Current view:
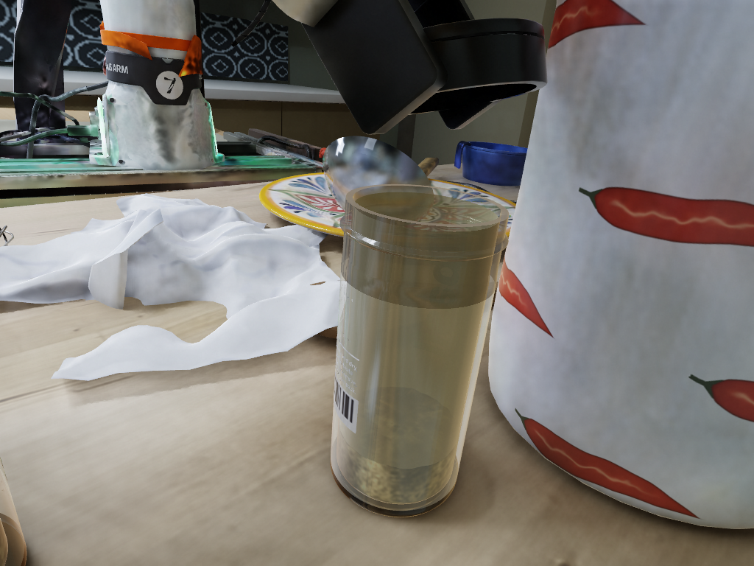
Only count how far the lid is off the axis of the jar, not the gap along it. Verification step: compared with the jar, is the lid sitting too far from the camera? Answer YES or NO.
YES

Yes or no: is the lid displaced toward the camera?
No

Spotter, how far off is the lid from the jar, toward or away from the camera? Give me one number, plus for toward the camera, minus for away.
-3.9 mm

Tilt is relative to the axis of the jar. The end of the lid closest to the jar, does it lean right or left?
It leans right.

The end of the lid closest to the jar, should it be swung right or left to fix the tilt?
It should be swung left.

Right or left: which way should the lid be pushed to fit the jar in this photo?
It should be pushed to the left.

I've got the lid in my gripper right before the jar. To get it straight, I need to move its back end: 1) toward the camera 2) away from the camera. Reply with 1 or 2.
1

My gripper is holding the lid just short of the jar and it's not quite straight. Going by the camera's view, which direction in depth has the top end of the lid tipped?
Away from the camera

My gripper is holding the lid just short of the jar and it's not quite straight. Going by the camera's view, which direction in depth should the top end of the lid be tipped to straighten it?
Toward the camera
